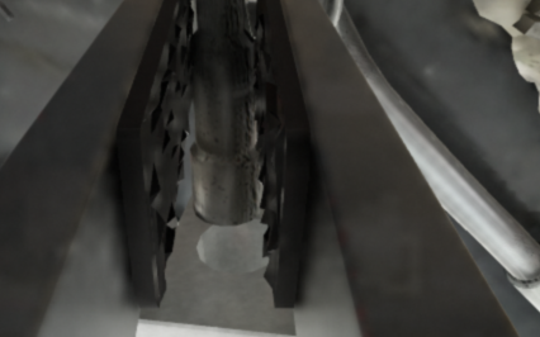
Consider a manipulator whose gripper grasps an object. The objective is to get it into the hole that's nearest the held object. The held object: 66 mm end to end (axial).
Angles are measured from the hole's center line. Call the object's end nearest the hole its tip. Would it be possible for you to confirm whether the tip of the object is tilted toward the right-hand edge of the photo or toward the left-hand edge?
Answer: It is tilted toward the left-hand edge.
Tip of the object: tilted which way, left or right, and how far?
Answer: 4° to the left
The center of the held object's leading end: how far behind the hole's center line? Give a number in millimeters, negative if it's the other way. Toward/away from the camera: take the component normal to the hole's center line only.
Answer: -5.0
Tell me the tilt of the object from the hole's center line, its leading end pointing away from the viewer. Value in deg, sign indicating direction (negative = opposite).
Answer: 1
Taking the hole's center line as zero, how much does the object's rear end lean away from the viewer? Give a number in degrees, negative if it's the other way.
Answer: -1
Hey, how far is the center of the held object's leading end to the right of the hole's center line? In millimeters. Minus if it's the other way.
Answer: -1.8
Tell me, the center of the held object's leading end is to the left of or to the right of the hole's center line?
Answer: Left
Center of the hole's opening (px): (240, 243)
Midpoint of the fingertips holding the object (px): (224, 28)
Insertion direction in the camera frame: [0.09, 0.89, 0.46]
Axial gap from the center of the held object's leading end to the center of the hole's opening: 14.2 mm
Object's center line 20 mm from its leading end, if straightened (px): (216, 117)
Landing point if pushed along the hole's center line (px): (233, 260)
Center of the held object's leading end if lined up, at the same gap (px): (234, 190)
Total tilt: 4°
